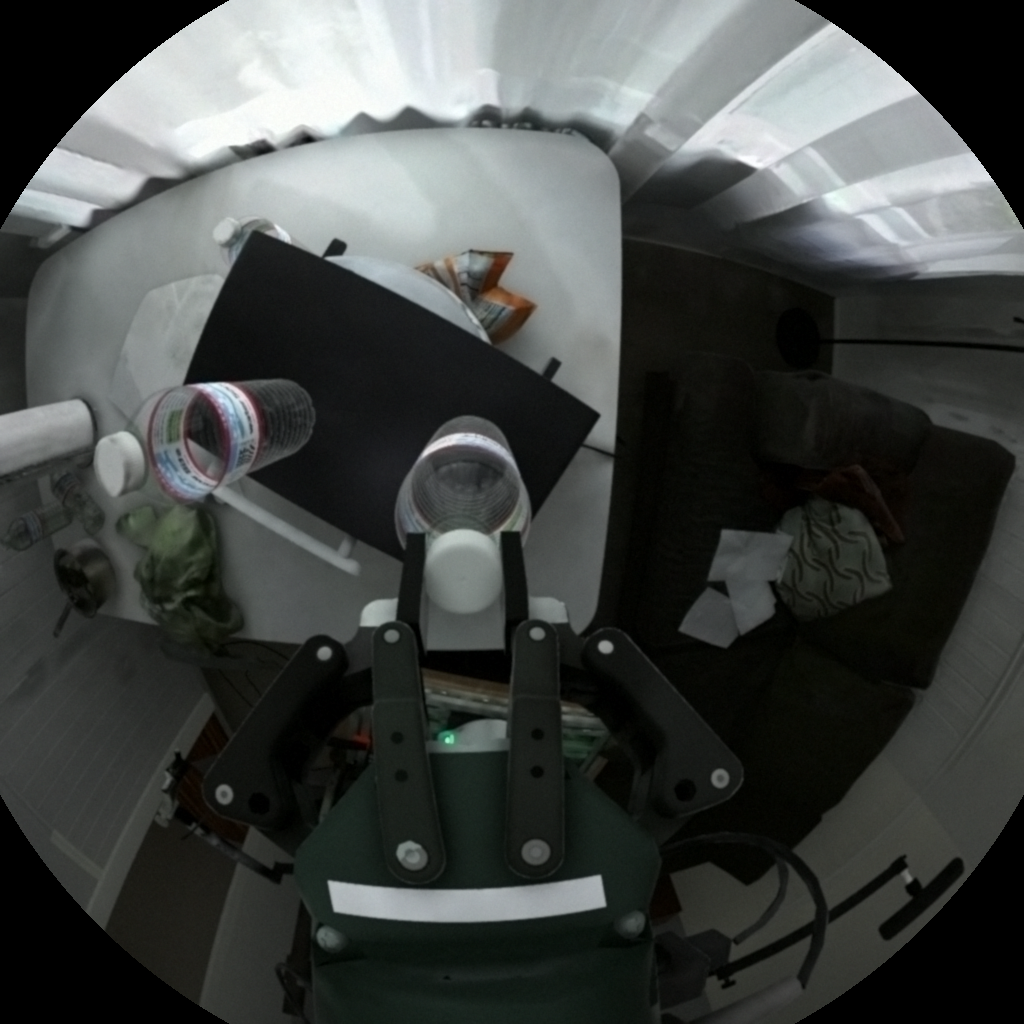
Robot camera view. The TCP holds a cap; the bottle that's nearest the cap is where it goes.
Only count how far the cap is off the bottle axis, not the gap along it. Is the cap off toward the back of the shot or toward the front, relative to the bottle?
Toward the back

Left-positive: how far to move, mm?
2.0 mm

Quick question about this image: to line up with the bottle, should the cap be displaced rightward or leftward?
It should be displaced leftward.

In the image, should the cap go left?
Yes
